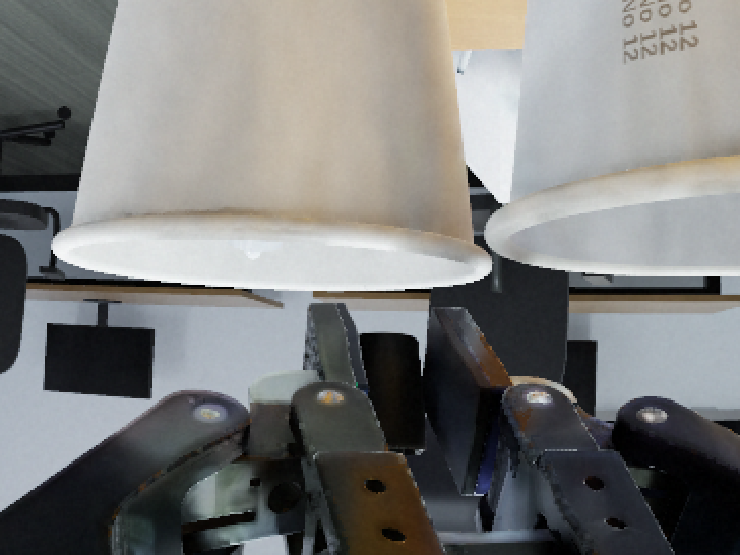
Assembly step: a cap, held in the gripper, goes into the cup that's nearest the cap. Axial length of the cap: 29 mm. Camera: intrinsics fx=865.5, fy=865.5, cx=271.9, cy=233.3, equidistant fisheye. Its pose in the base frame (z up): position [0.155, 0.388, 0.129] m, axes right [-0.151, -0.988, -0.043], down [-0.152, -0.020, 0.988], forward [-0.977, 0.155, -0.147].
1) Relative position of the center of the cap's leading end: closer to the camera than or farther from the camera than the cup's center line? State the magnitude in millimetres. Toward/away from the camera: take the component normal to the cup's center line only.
Can't tell exactly from this view: probably between 1.0 mm farther and 16.0 mm farther. I'd look again from closer, or from another side.
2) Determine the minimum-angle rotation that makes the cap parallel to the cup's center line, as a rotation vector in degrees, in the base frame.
[-3, -12, 0]
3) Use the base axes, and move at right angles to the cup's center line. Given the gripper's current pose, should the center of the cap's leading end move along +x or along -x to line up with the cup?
+x
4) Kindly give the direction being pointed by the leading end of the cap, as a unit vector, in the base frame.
[-0.20, 0.04, -0.98]
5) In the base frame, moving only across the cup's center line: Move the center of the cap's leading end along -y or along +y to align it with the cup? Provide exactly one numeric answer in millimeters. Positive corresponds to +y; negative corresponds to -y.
+22.3
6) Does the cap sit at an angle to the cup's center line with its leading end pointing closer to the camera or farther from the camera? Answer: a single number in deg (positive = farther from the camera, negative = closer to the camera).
+12
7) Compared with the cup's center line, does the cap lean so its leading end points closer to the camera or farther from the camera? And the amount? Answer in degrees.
12° farther
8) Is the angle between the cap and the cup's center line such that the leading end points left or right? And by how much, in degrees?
1° left
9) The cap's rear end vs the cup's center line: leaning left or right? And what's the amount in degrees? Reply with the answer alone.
1° right
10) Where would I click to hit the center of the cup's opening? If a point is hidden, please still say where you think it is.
(272, 270)
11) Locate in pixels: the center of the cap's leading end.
(380, 340)
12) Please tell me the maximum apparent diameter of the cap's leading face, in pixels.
75
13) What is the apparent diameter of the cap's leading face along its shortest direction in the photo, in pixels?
17
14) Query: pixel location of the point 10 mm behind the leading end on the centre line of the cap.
(380, 387)
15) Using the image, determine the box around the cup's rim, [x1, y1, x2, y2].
[67, 239, 476, 289]
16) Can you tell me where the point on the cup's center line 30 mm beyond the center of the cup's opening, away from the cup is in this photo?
(265, 417)
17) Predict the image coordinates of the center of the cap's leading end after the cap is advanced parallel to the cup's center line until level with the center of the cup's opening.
(382, 276)
